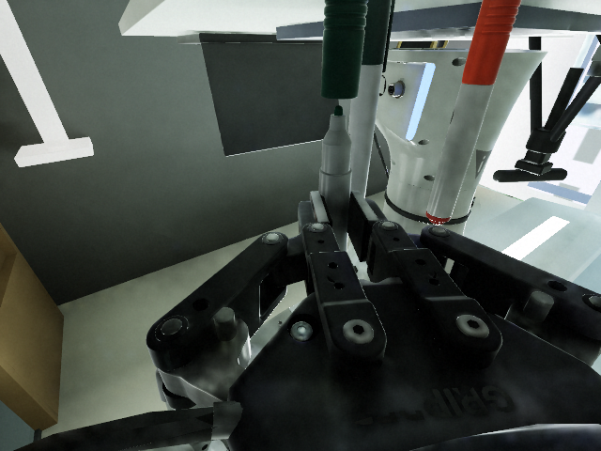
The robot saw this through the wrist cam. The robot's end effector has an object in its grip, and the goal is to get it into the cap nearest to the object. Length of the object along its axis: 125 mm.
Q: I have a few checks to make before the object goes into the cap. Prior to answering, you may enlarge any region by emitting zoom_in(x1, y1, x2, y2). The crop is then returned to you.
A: zoom_in(280, 80, 380, 180)
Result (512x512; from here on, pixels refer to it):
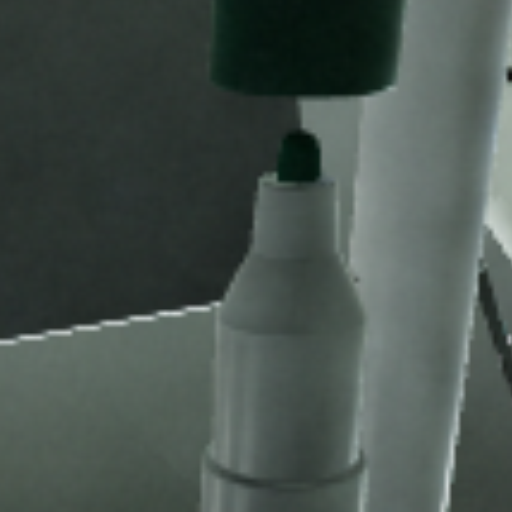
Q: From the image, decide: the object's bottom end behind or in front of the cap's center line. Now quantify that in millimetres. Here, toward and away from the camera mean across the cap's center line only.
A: Unclear from this view: somewhere between 3 mm in front and 8 mm behind. A closer look or another angle would help.
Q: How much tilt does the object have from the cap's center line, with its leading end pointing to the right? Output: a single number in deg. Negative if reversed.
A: -1
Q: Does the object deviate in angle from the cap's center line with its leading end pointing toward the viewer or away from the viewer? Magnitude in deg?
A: 0°
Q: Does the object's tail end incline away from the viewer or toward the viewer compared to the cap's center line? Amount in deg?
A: 0°
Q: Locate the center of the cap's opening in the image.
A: (302, 82)
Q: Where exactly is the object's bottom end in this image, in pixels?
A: (300, 131)
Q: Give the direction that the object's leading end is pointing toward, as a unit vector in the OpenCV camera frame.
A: [-0.02, -0.84, -0.53]
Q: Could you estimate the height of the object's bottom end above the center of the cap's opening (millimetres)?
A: 4 mm
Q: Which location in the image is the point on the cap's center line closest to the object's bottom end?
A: (299, 135)
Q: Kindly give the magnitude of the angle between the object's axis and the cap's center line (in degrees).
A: 1°
